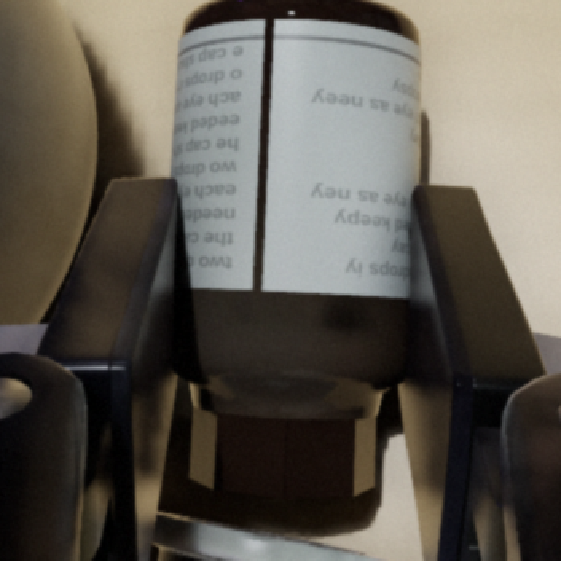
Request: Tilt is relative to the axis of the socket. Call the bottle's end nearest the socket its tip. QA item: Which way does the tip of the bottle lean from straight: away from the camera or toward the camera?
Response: The tip leans 10° away from the camera.
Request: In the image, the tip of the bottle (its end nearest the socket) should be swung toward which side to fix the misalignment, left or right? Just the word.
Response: left
